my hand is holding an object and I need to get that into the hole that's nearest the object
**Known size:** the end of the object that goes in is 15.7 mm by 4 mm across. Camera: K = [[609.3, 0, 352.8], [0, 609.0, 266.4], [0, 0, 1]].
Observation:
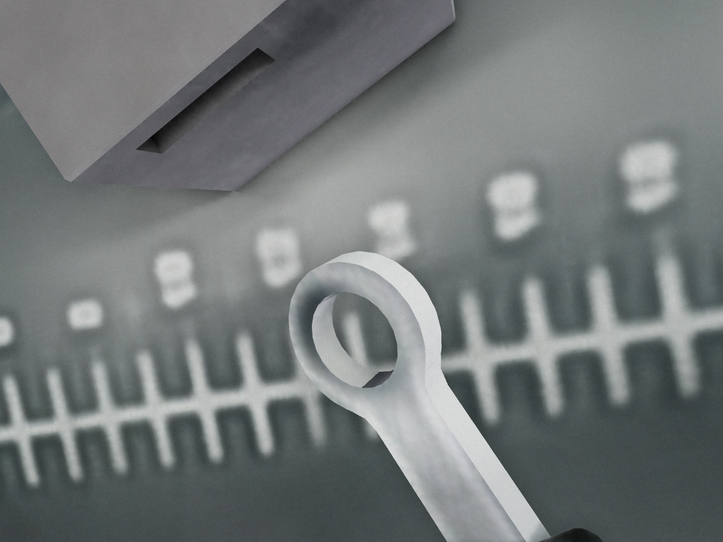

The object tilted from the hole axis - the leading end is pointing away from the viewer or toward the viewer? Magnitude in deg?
1 deg away
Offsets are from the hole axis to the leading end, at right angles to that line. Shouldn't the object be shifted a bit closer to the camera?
No
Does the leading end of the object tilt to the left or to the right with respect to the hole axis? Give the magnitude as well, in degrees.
1 deg right
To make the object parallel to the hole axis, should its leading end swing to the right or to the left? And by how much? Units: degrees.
1 deg left
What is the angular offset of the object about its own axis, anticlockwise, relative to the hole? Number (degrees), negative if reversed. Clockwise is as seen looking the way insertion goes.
21
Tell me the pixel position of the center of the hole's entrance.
(206, 104)
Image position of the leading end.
(320, 266)
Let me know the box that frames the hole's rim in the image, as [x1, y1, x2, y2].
[135, 47, 275, 153]
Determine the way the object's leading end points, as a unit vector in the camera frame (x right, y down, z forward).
[-0.55, -0.83, 0.05]
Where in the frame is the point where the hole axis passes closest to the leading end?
(319, 269)
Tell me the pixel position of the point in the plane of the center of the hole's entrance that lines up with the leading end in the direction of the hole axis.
(202, 94)
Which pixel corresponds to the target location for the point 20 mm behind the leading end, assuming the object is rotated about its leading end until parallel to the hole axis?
(430, 426)
